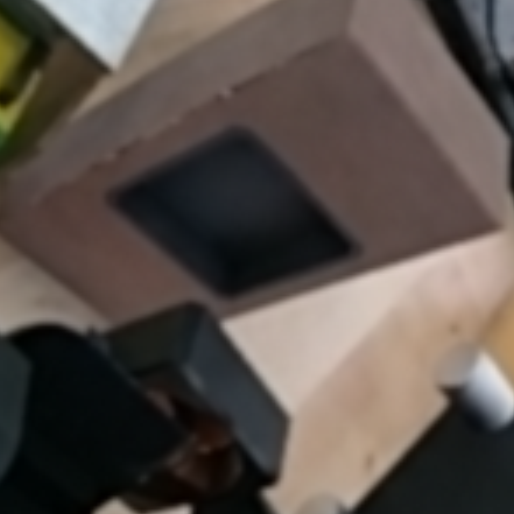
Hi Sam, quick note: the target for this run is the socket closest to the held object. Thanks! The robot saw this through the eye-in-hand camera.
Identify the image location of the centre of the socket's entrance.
(232, 223)
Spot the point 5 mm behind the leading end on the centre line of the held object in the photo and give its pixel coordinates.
(170, 400)
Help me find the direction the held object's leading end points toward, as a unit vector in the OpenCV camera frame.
[0.16, -0.73, 0.67]
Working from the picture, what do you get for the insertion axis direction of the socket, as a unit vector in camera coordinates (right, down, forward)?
[0.20, -0.85, 0.50]
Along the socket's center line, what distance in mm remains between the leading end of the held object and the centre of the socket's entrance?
38.1 mm
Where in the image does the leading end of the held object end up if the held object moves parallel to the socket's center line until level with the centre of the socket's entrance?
(213, 257)
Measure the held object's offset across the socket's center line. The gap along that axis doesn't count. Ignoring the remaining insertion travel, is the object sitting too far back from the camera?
Yes.
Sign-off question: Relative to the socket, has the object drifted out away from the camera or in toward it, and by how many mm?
Out away from the camera, 14.9 mm
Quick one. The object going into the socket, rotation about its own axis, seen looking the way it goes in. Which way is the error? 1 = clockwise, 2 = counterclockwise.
1
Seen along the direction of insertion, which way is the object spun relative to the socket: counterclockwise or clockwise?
It's spun clockwise.
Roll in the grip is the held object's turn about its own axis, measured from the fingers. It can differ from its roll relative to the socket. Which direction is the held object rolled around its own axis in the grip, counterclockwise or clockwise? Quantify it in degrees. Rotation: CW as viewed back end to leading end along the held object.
10 degrees clockwise
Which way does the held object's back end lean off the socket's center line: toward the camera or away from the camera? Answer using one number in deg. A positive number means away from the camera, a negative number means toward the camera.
-12
